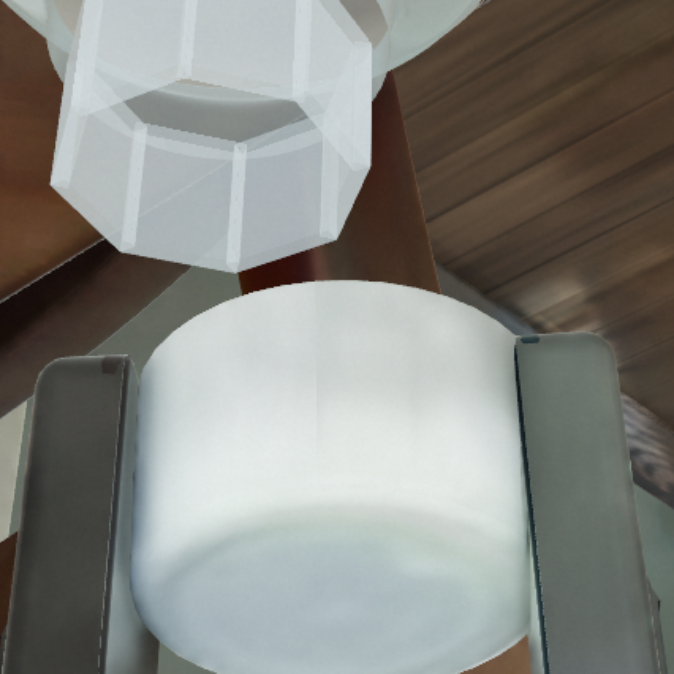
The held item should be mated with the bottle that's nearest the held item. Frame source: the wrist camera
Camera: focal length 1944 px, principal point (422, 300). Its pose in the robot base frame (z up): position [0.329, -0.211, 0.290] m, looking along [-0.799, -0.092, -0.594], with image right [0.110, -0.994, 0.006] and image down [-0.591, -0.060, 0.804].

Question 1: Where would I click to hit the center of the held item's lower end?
(341, 403)
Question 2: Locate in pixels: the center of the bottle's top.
(208, 176)
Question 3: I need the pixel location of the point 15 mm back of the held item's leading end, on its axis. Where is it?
(343, 582)
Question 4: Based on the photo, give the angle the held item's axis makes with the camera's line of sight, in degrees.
56°
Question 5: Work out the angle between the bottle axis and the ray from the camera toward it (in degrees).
50°
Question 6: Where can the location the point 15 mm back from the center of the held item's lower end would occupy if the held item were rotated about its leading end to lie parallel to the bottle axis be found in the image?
(337, 584)
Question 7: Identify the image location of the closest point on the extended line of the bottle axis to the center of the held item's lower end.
(193, 363)
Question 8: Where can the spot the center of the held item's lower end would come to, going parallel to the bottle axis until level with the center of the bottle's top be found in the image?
(345, 218)
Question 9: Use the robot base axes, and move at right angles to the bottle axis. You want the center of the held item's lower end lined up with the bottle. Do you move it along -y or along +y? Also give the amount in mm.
+y, 10.9 mm
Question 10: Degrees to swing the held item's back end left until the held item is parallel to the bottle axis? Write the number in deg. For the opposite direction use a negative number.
2
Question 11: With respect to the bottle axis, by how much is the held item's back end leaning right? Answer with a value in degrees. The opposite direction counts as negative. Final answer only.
2
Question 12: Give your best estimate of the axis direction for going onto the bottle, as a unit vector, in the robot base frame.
[0.00, 0.00, -1.00]
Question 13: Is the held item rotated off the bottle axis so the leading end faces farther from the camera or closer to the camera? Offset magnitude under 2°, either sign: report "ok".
ok
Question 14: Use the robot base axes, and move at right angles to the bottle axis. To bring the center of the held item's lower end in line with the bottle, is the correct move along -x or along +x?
+x
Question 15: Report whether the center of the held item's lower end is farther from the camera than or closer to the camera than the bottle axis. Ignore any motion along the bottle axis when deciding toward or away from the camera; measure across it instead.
Farther
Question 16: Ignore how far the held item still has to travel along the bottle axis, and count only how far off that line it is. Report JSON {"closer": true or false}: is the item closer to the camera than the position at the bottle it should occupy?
{"closer": false}
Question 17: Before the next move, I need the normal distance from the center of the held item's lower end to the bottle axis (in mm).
11.6 mm
